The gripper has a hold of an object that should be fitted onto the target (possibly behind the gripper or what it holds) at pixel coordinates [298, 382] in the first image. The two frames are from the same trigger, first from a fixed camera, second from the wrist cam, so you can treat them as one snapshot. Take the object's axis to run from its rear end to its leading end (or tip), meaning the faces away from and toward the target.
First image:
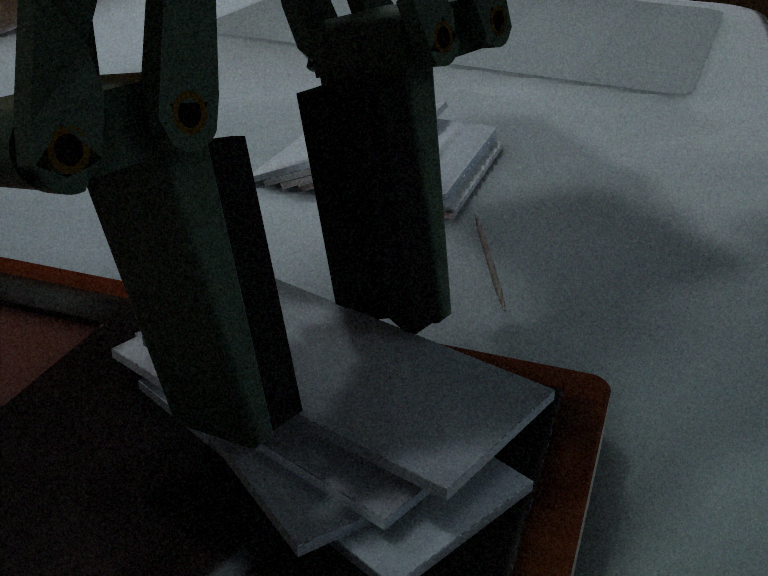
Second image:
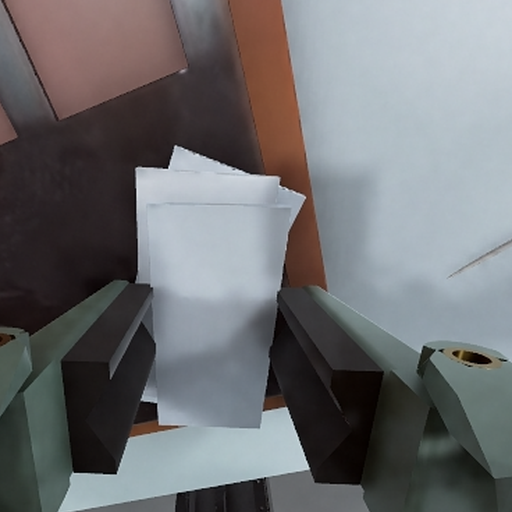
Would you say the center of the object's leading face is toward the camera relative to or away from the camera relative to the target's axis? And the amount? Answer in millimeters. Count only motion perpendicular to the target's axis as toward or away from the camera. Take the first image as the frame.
Toward, 1 mm
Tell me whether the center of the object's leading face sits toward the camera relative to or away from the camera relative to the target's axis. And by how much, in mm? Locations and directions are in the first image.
Toward, 1 mm
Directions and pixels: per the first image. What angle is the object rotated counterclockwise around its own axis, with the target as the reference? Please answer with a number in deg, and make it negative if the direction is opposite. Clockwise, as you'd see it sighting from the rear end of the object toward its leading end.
3
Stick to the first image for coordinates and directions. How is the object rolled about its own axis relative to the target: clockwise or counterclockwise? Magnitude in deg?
Counterclockwise, 3°
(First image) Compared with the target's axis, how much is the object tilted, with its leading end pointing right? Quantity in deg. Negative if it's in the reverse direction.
1
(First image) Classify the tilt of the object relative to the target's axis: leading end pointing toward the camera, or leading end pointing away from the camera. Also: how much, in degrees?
Toward, 1°
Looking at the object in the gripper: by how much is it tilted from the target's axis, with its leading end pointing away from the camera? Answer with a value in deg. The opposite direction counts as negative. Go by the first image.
-1
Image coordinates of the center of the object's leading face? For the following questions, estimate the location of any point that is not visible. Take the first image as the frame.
[339, 371]
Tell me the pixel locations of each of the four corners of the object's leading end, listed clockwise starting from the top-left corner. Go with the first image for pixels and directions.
[143, 345], [265, 282], [554, 399], [446, 500]
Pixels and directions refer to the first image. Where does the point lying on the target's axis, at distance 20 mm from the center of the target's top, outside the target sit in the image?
[295, 293]
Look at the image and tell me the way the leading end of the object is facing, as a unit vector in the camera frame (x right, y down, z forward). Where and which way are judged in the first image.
[0.00, 0.88, 0.47]
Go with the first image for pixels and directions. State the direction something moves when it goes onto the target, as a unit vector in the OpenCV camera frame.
[-0.02, 0.87, 0.49]
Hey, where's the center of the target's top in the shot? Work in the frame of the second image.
[198, 307]
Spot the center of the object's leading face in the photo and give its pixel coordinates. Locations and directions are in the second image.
[212, 332]
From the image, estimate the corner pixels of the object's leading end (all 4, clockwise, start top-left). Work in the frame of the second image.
[147, 201], [290, 204], [259, 424], [159, 420]
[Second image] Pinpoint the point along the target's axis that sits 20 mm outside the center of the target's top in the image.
[195, 348]
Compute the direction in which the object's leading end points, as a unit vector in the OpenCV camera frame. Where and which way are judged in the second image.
[0.04, -0.50, 0.86]
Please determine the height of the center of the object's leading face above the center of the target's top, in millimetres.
3 mm
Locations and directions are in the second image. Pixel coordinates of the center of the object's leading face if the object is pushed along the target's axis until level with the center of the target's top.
[212, 326]
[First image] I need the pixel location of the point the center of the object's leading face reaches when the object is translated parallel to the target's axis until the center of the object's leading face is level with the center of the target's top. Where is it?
[339, 383]
